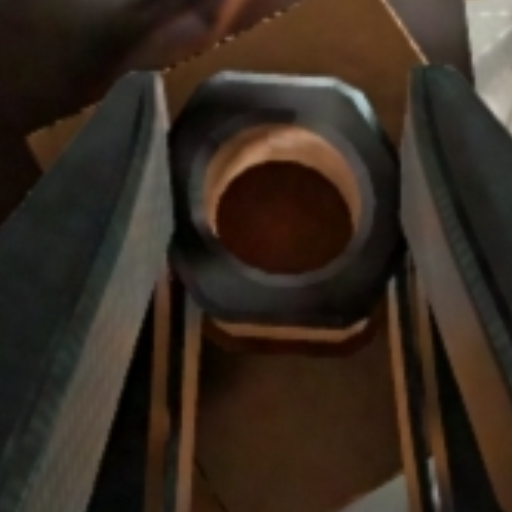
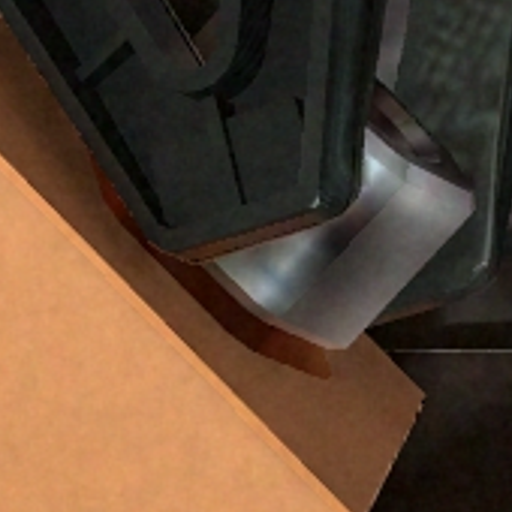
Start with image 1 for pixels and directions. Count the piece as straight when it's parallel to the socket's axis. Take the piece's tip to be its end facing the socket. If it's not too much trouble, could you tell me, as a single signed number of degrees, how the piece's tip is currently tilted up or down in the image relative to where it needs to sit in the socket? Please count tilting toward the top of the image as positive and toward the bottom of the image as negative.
+3°
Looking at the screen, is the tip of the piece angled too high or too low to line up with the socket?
Too high
